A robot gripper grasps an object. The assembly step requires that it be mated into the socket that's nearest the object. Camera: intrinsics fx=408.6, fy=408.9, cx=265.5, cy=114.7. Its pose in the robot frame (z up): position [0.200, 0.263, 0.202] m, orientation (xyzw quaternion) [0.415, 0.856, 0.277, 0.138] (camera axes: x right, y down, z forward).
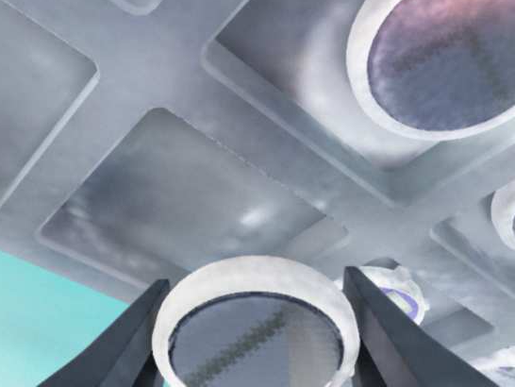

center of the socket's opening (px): x=193, y=237
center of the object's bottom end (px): x=256, y=324
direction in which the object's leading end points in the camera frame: [-0.01, -0.40, 0.91]
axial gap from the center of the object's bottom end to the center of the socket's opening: 22 mm
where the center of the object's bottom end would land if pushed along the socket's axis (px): x=258, y=245
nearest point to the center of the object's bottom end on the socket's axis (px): x=179, y=317
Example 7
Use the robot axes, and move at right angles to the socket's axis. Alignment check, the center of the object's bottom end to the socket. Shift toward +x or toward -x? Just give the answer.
+x
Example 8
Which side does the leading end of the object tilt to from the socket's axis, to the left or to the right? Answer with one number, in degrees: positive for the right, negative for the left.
0
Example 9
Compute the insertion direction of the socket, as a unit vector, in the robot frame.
[0.00, 0.00, -1.00]
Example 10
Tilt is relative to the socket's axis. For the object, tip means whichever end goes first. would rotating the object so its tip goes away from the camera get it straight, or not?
no
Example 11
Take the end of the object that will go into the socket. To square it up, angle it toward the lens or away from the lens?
Toward the lens
